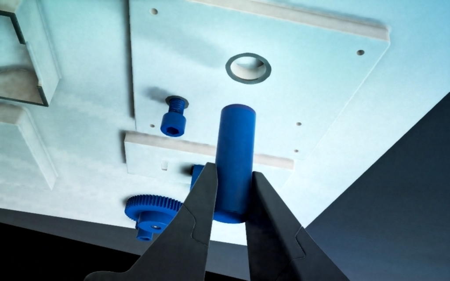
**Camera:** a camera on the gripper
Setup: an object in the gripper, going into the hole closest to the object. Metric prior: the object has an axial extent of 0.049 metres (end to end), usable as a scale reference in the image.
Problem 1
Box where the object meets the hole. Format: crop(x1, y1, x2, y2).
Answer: crop(130, 30, 340, 240)
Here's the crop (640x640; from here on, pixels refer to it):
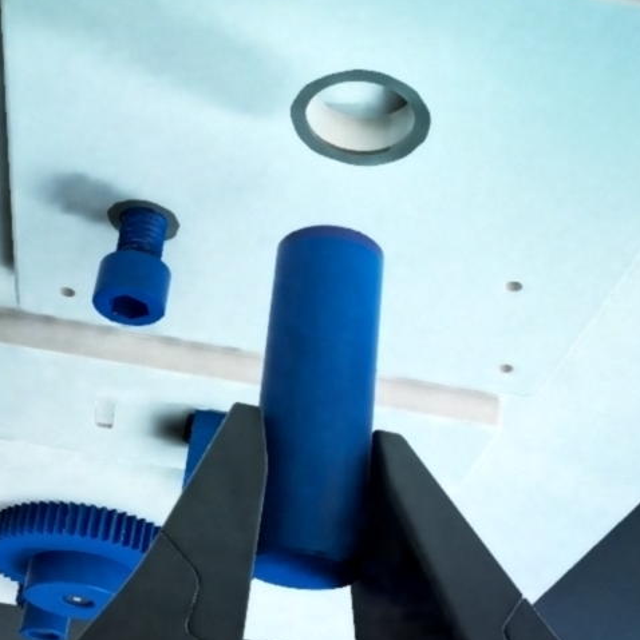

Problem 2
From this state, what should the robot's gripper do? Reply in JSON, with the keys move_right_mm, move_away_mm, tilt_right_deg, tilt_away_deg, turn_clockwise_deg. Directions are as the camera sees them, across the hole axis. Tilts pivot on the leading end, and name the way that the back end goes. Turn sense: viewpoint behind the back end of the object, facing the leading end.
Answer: {"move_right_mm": 2.4, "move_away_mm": -3.3, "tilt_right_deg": 0, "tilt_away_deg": -3, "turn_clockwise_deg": 0}

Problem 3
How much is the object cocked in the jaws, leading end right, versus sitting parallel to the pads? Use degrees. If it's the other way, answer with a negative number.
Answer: 0

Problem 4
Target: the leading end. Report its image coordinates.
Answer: [330, 253]

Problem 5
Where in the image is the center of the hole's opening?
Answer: [359, 119]

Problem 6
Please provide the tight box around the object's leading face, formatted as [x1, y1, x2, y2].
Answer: [277, 222, 384, 281]

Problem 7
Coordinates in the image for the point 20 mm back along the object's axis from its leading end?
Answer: [319, 371]

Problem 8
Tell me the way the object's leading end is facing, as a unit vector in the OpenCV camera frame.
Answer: [0.10, -0.87, 0.48]

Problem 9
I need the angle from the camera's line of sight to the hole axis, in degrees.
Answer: 49

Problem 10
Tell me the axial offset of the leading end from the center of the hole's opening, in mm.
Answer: 23.6

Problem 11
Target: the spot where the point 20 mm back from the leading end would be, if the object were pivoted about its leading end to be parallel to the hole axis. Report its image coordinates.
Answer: [318, 368]

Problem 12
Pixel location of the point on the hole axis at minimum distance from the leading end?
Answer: [348, 241]

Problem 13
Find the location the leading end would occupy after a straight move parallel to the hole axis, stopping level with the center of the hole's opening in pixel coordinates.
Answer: [343, 132]
